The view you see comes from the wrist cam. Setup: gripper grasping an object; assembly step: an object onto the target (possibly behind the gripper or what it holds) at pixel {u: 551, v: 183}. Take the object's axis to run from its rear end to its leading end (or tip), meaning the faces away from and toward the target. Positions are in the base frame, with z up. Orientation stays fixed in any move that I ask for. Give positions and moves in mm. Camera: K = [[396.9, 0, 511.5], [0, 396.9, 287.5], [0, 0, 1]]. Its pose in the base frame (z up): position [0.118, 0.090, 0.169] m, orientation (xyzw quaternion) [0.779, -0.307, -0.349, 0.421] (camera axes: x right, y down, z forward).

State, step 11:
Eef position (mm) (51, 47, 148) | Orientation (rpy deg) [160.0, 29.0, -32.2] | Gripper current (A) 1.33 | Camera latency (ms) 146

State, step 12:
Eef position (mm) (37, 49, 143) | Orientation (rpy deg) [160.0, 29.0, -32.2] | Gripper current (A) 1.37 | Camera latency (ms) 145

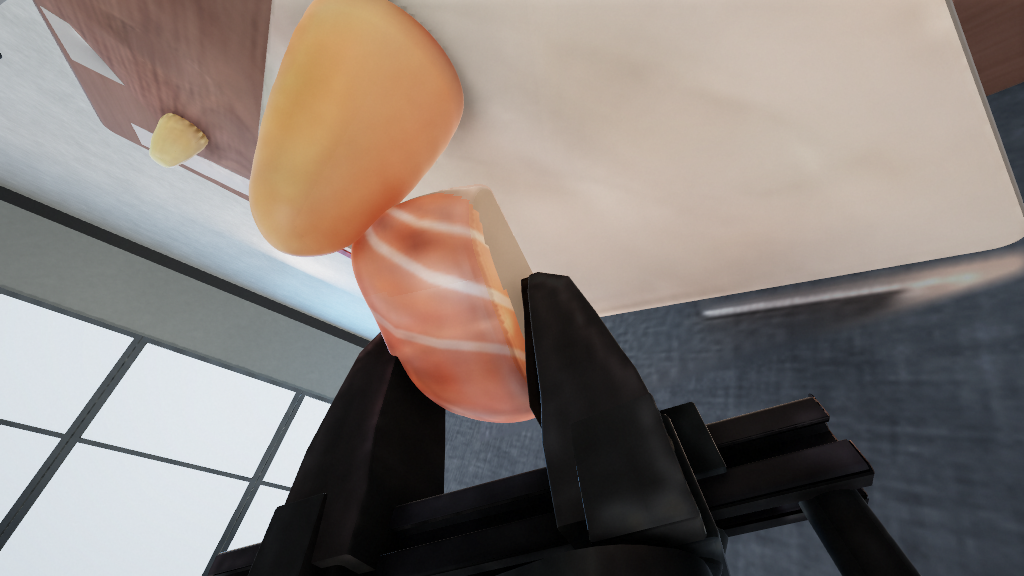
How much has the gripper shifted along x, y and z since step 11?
(-14, 2, -5)
